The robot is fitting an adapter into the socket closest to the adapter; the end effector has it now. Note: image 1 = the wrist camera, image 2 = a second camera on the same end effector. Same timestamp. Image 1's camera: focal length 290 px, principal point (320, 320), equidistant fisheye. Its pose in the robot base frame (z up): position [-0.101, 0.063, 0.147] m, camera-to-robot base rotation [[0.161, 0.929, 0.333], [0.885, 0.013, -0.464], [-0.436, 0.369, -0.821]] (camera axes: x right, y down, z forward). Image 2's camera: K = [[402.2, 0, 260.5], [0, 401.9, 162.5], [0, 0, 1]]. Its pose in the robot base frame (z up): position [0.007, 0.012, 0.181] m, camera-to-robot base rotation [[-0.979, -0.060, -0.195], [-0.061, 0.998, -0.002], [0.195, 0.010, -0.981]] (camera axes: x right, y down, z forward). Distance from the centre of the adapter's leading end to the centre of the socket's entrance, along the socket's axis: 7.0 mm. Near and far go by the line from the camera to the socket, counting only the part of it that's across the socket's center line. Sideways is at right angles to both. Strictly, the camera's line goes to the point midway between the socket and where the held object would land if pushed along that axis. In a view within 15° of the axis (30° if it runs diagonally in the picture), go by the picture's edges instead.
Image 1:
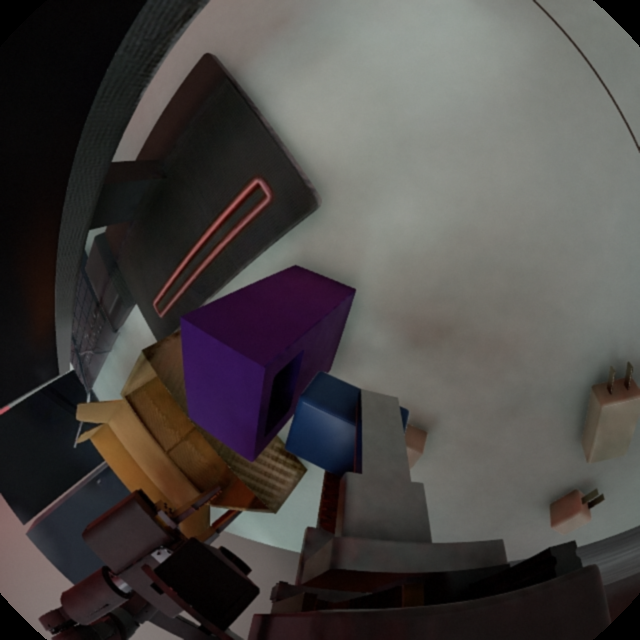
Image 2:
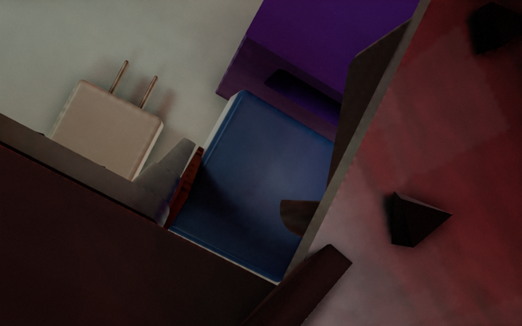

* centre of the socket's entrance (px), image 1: (283, 395)
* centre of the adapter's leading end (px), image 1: (298, 409)
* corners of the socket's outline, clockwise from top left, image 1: (273, 376), (305, 347), (289, 409), (263, 439)
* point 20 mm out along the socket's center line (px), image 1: (324, 418)
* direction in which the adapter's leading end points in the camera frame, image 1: [-0.89, -0.39, 0.23]
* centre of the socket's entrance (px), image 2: (326, 109)
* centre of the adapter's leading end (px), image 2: (291, 119)
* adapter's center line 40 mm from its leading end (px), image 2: (227, 236)
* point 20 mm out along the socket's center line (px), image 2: (296, 169)
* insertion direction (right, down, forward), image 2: [0.46, -0.88, 0.08]
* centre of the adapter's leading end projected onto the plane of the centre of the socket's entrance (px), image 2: (302, 98)
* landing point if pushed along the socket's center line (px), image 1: (285, 402)
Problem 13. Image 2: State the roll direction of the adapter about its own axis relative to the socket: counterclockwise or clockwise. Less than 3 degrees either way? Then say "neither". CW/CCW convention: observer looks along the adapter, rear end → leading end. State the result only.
neither
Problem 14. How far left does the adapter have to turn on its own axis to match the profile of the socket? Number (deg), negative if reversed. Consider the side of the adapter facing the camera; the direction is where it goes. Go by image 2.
2
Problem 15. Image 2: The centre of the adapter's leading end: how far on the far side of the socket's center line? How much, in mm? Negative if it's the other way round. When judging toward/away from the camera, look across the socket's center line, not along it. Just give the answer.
1.8
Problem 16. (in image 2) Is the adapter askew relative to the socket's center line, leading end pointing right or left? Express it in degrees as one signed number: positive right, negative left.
1
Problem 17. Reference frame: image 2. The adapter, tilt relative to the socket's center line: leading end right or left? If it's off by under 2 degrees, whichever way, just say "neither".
neither
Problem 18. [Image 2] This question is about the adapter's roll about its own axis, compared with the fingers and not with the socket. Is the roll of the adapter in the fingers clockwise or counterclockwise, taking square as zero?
clockwise
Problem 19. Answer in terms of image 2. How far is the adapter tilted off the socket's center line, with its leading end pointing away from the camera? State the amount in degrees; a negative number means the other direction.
-3
